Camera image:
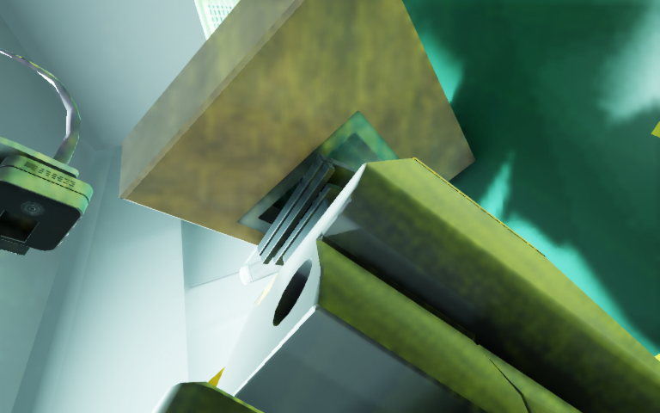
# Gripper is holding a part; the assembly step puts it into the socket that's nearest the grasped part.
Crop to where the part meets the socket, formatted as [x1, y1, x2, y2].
[110, 20, 470, 380]
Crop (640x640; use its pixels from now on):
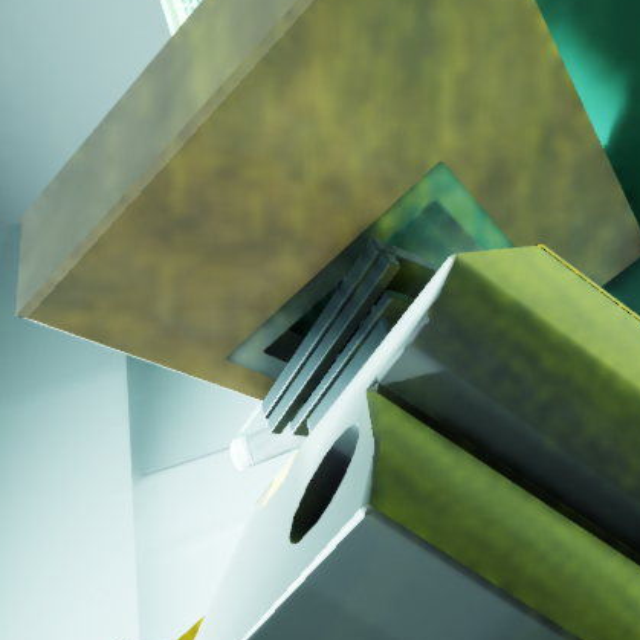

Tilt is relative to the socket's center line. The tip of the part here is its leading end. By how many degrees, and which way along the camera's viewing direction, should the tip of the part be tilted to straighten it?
5° toward the camera

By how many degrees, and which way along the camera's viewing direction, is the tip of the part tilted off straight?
5° away from the camera

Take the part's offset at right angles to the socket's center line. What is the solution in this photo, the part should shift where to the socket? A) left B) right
B

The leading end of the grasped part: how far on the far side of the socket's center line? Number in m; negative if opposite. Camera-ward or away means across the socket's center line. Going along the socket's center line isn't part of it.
-0.002

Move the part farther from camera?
Yes

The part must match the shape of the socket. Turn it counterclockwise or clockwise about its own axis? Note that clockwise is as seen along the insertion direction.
clockwise

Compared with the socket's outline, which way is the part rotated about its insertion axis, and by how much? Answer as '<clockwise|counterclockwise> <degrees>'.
counterclockwise 16
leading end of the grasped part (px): [402, 352]
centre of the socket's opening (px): [410, 324]
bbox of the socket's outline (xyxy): [262, 197, 532, 410]
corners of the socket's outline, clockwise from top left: [262, 352], [434, 197], [532, 301], [394, 410]
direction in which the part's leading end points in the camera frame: [-0.33, -0.65, 0.68]

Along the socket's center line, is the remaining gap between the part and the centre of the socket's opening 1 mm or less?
no
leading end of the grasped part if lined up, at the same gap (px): [423, 347]
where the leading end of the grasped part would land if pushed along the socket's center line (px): [390, 328]
